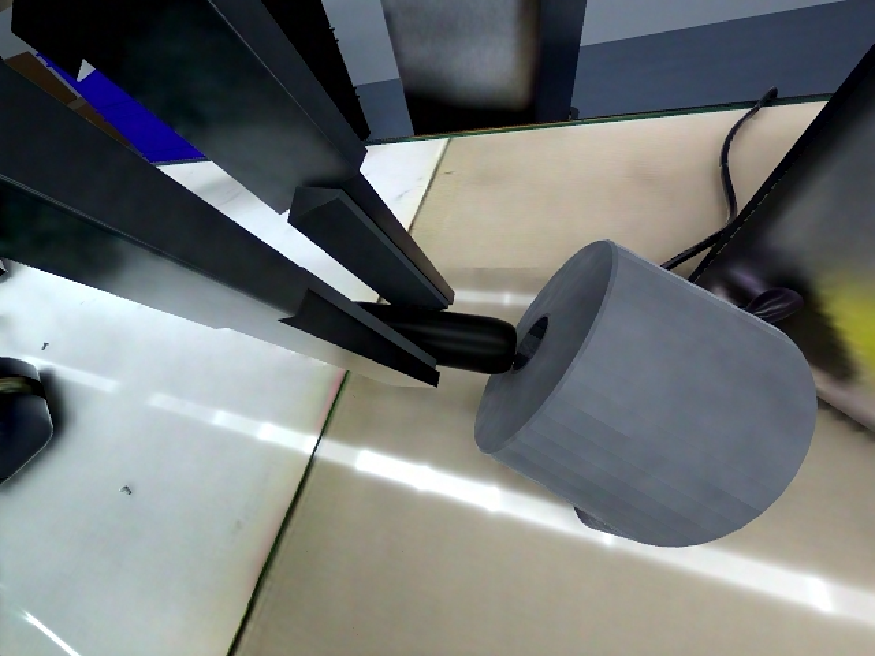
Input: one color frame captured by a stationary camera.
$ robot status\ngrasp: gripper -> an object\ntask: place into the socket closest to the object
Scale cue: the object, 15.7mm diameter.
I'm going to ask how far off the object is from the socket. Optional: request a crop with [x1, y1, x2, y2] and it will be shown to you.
[320, 230, 550, 460]
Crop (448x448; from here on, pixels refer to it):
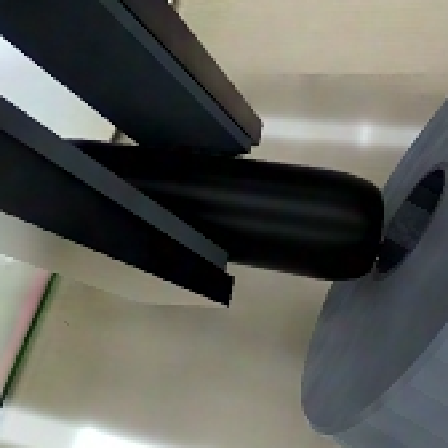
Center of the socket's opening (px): (408, 221)
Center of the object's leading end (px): (377, 232)
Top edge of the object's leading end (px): (385, 184)
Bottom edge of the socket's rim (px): (377, 273)
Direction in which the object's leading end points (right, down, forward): [0.98, 0.15, -0.14]
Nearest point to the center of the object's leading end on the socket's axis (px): (391, 211)
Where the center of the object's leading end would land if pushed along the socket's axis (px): (394, 241)
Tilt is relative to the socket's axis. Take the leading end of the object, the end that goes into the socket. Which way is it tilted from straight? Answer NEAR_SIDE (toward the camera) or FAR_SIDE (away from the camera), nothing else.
NEAR_SIDE
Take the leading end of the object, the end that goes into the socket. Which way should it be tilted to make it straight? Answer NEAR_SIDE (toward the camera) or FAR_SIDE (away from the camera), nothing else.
FAR_SIDE
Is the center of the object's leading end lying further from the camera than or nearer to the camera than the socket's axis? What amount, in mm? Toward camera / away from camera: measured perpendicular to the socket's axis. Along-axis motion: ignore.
0.9 mm further
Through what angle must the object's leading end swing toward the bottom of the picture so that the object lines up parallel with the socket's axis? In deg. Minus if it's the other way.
+21
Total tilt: 22°
